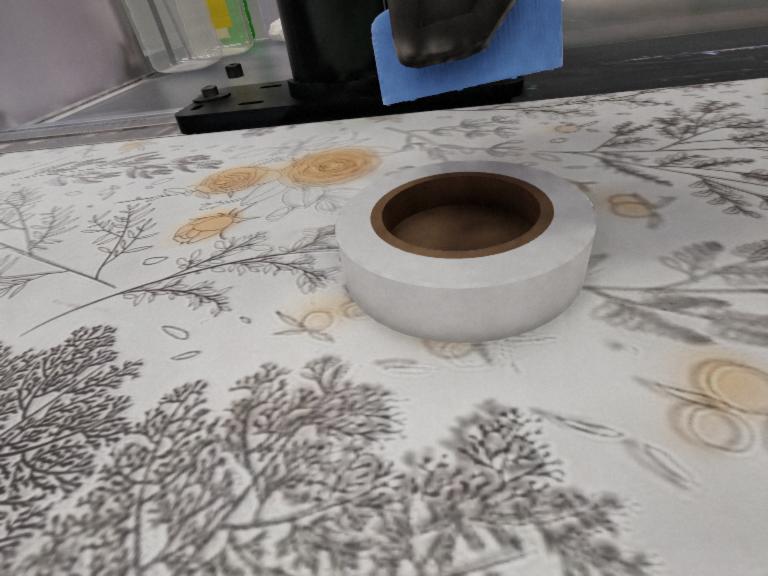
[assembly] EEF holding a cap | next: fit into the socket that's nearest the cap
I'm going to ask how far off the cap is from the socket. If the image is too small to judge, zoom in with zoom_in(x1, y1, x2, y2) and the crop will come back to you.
zoom_in(270, 0, 630, 360)
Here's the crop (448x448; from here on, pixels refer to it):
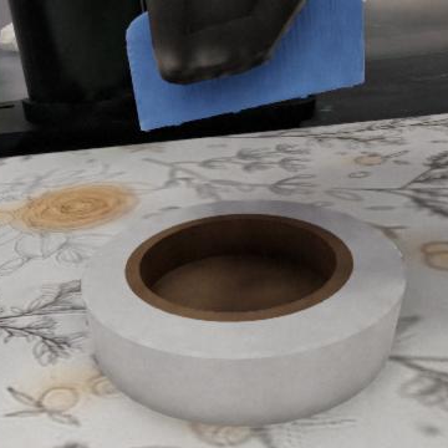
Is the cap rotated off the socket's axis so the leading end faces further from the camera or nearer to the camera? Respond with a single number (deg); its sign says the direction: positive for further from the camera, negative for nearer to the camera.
-13
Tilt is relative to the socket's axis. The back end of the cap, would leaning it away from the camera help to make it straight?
No
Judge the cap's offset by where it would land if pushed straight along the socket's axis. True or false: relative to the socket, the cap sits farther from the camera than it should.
False
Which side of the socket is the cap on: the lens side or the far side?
the lens side
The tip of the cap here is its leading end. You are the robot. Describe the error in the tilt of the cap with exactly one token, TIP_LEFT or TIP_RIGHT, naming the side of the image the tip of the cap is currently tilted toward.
TIP_RIGHT
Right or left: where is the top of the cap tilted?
left
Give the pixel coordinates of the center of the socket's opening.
x=234, y=259
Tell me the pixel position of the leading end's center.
x=247, y=109
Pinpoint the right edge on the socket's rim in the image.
x=335, y=255
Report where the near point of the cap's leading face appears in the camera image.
x=245, y=110
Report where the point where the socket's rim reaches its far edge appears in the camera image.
x=235, y=219
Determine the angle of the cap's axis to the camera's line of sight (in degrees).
90
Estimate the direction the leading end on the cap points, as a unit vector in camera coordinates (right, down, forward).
[0.20, 0.89, 0.40]
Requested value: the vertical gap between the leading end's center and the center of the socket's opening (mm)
26.0
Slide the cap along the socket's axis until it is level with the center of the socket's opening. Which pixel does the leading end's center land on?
x=246, y=264
